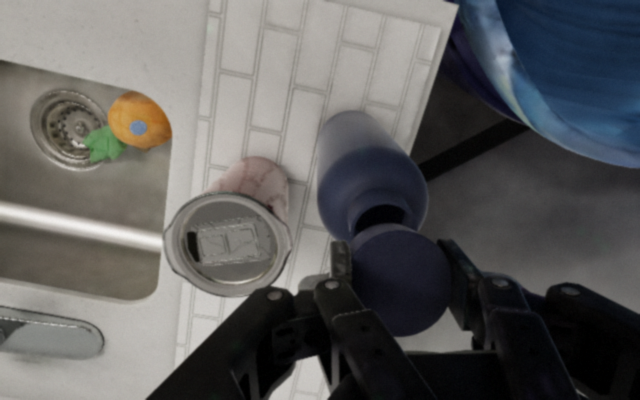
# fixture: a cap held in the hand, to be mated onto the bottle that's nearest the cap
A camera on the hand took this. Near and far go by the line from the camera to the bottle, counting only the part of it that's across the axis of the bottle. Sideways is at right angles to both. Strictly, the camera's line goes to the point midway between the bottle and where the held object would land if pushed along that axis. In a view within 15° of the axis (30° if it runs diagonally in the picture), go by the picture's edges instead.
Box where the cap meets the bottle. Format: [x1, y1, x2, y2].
[300, 170, 480, 350]
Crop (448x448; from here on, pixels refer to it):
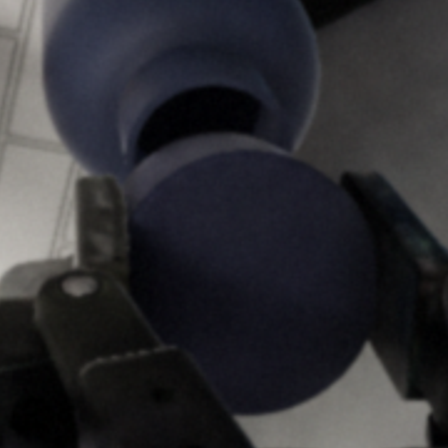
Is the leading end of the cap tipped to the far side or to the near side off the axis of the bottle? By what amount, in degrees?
17 degrees to the far side
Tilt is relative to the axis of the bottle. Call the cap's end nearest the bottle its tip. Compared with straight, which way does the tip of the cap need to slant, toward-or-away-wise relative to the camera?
Toward the camera
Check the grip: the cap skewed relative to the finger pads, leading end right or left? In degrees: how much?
0 degrees
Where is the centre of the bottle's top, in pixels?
(209, 154)
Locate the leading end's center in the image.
(217, 245)
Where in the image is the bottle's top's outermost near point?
(183, 81)
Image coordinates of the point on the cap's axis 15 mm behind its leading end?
(233, 265)
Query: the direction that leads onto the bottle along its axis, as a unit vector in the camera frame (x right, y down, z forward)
[-0.01, -0.36, 0.93]
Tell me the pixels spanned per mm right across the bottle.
4.6
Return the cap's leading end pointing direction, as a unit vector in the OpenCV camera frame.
[0.00, -0.05, 1.00]
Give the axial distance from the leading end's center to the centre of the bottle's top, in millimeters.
34.2
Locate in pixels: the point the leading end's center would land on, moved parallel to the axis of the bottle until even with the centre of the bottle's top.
(190, 163)
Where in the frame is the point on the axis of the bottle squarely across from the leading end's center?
(239, 235)
